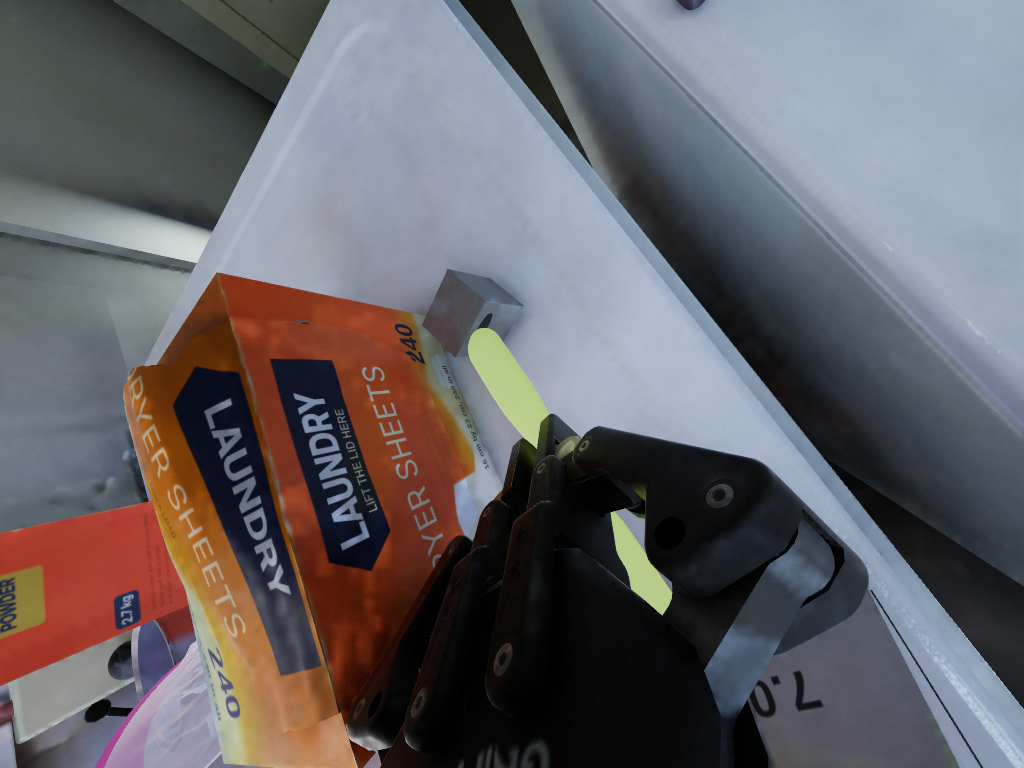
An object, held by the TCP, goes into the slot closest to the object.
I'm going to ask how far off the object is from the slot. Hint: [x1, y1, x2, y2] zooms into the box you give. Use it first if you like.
[420, 270, 590, 440]
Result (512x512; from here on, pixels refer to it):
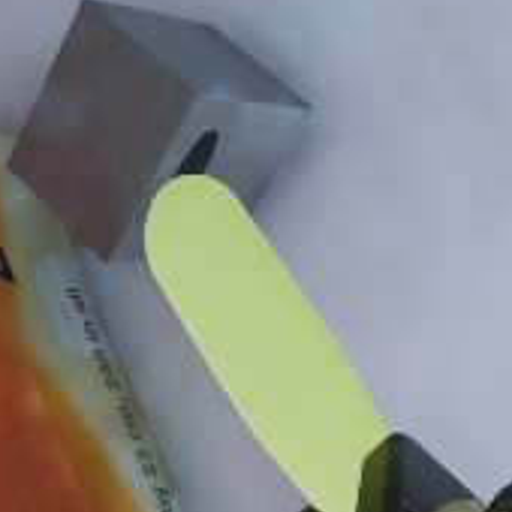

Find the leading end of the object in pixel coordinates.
[163, 189]

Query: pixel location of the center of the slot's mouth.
[183, 182]

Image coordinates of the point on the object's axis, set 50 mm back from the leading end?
[313, 419]

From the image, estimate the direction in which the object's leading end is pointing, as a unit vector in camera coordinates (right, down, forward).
[-0.52, -0.80, 0.31]

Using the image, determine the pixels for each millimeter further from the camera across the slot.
2.7

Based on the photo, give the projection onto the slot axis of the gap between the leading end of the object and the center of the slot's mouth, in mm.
2 mm

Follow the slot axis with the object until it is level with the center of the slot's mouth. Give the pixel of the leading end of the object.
[157, 183]

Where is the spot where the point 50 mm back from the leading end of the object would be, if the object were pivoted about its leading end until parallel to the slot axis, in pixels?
[364, 373]

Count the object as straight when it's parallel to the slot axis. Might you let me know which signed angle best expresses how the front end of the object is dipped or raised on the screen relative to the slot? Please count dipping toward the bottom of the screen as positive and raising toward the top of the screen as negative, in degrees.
-13°

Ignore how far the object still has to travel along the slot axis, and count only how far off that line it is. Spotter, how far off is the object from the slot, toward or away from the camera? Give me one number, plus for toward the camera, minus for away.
+7 mm

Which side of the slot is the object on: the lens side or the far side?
the lens side

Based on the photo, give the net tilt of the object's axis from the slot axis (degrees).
13°
